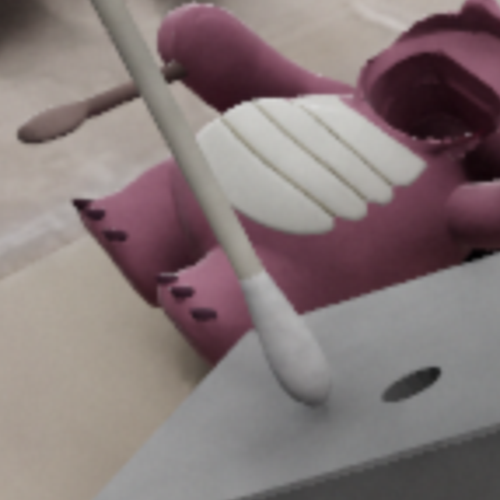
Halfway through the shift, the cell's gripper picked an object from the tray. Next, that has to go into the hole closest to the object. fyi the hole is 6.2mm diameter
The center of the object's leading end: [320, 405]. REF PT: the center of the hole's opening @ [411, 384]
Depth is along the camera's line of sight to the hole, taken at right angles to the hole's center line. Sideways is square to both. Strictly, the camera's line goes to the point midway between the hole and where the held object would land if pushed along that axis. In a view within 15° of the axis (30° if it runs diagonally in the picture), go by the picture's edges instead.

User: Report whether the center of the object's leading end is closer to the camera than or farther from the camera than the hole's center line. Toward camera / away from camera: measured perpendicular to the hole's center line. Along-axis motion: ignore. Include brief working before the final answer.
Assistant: Leading end at [320, 405], hole at [411, 384]
Gap along the axis ≈ 0.2 mm
Pushed straight in, it lands at [321, 407]
Its miss has a component of 20.4 px farther from the camera
Scale that way ≈ 3.39 px/mm
Offset = 20.4 / 3.39 = 6.0 mm
Final answer: farther

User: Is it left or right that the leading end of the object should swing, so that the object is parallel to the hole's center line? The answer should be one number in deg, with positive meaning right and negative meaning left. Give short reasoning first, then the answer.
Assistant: Leading end at [320, 405]
30 mm back along its center line: [165, 112]
If it were straight, that would be at [148, 120]
The difference has a component of 18.6 px right
At about 11.99 px/mm, that's 18.6 / 11.99 = 1.6 mm
Its rear end leans asin(1.6 / 30) = 3° that way, so its leading end points left
Final answer: 3

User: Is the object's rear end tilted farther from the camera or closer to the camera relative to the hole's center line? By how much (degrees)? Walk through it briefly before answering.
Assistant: If it were straight, the object would be seen about 71° from end-on
It's seen about 77° from end-on
Its rear end leans 77 - 71 = 6° farther from the camera, so its leading end points closer to the camera
Final answer: 6 deg farther

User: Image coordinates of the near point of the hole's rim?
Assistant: [418, 393]

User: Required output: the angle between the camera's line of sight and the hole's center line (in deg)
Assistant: 70
